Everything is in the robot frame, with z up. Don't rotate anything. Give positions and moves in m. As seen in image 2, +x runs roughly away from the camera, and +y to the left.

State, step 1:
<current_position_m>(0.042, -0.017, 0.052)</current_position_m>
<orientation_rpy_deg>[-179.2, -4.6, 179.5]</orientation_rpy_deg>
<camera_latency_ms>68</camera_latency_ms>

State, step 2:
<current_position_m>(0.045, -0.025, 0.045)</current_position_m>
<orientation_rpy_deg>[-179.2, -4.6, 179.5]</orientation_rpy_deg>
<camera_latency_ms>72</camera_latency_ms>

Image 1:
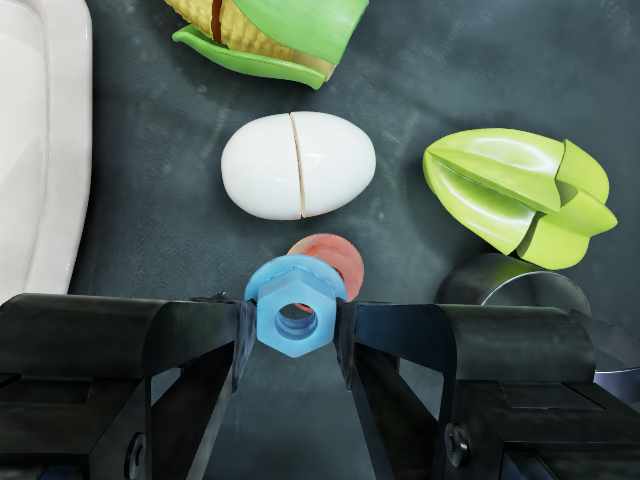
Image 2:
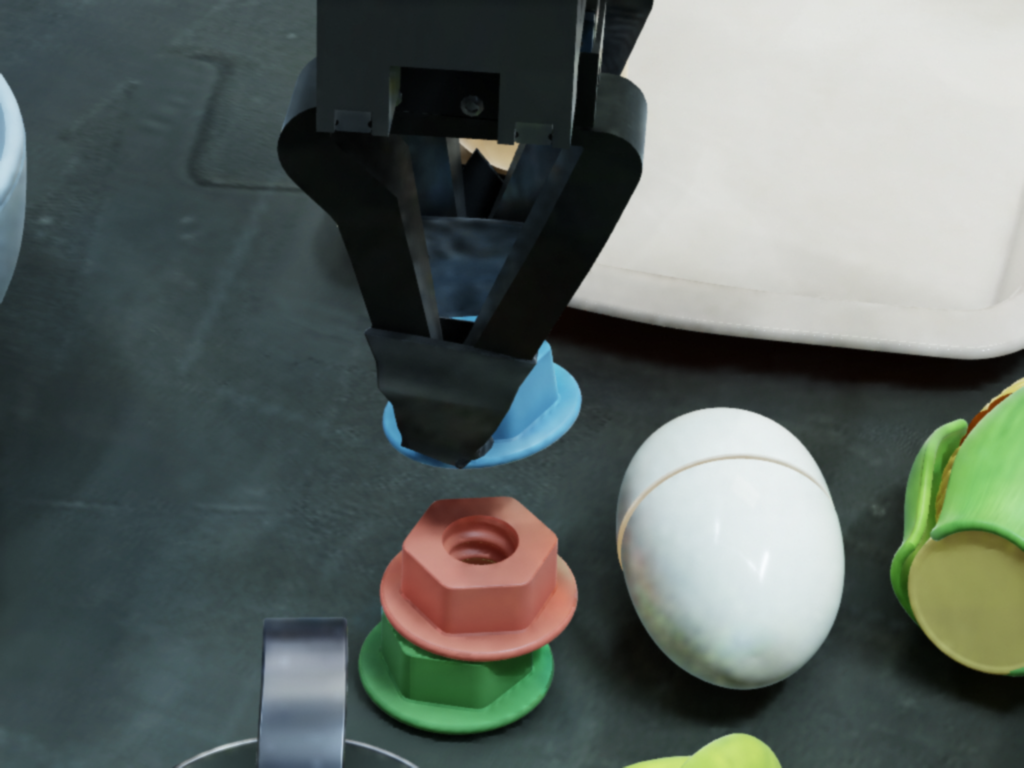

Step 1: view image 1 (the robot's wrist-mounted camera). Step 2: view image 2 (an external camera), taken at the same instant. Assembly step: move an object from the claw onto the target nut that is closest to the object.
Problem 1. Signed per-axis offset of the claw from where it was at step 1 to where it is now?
(0.003, -0.008, -0.007)
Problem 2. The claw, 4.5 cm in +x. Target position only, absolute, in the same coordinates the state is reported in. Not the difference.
(0.090, -0.025, 0.045)
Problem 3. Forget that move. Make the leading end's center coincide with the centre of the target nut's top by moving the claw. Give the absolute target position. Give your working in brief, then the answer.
Now at (0.045, -0.025, 0.045)
Move by (-0.013, -0.001, -0.017)
x: 0.045 - 0.013 = 0.032
y: -0.025 - 0.001 = -0.026
z: 0.045 - 0.017 = 0.028
Answer: (0.032, -0.026, 0.028)
